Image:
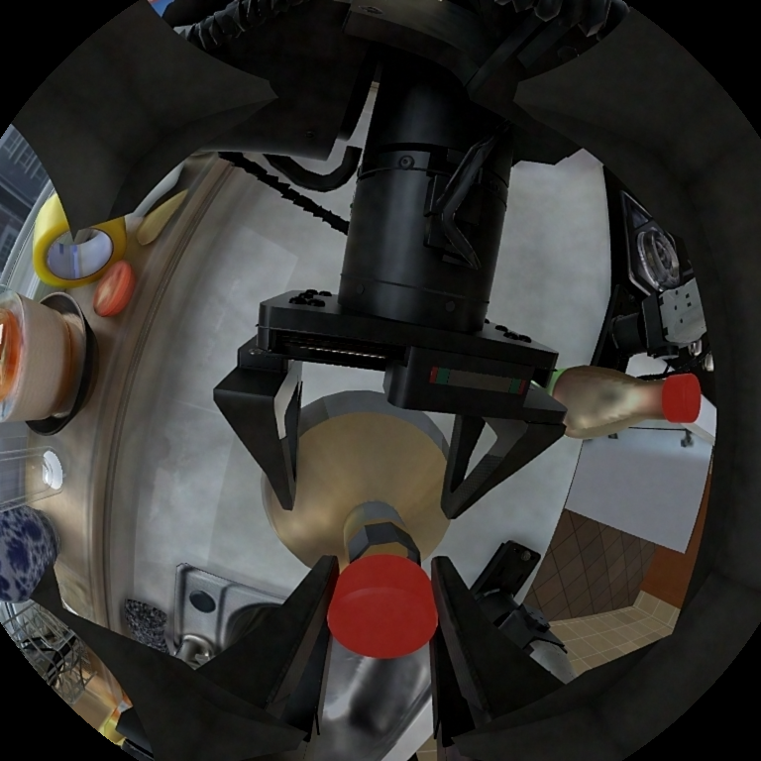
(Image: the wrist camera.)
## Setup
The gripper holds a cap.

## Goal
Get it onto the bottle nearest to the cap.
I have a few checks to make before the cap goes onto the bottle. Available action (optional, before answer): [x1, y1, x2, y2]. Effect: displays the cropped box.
[310, 500, 460, 650]
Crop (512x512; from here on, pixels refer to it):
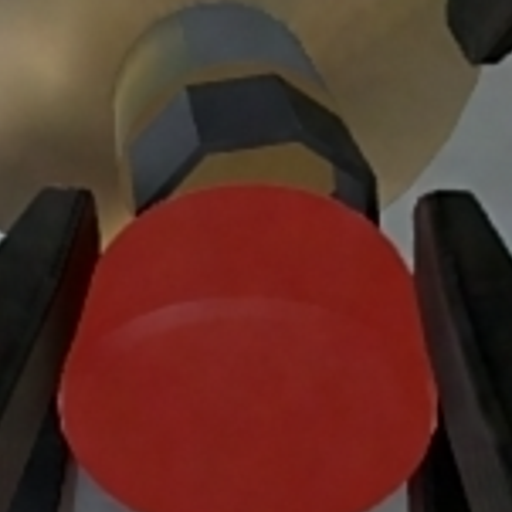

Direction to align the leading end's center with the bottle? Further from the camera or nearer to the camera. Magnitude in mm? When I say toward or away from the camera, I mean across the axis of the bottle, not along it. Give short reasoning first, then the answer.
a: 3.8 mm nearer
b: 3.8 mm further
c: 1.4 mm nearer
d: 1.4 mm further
Leading end at [252, 305], bottle at [262, 239]
Gap along the axis ≈ 5.9 mm
Pushed straight on, it lands at [243, 275]
Its miss has a component of 29.6 px further from the camera
Scale that way ≈ 7.72 px/mm
Offset = 29.6 / 7.72 = 3.8 mm
Answer: a

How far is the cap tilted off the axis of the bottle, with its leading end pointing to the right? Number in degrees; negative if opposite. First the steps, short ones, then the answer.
Leading end at [252, 305]
20 mm back along its center line: [246, 436]
If it were straight, that would be at [290, 427]
The difference has a component of 44.6 px to the left
At about 12.11 px/mm, that's 44.6 / 12.11 = 3.7 mm
Its tail end leans asin(3.7 / 20) = 11° that way, so its leading end points to the right
Answer: 11
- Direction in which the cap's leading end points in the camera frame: [0.03, 0.03, 1.00]
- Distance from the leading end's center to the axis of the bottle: 4.9 mm
